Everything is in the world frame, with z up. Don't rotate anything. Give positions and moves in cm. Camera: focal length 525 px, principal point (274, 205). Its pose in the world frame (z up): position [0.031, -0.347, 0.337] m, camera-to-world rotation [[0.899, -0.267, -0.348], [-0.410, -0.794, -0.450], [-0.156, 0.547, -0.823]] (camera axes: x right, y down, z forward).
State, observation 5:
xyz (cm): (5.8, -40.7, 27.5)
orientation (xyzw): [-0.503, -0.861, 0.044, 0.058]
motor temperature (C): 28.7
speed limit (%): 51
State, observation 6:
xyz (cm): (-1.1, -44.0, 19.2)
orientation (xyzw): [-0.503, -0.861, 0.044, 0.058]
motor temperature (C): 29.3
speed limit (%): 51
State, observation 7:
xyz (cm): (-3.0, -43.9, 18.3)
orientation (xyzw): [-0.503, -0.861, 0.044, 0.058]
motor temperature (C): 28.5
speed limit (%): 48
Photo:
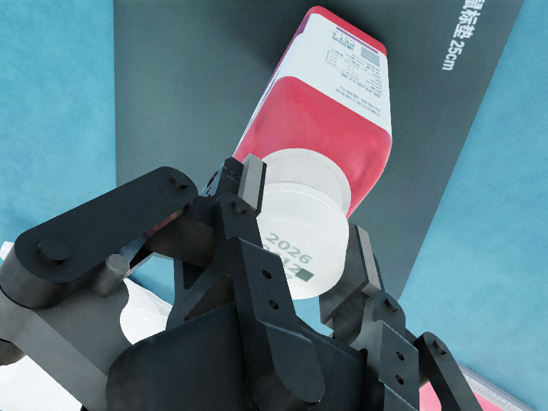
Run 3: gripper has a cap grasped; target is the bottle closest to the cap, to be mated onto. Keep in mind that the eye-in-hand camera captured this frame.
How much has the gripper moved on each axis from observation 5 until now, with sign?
(-8.8, -3.2, -9.2)
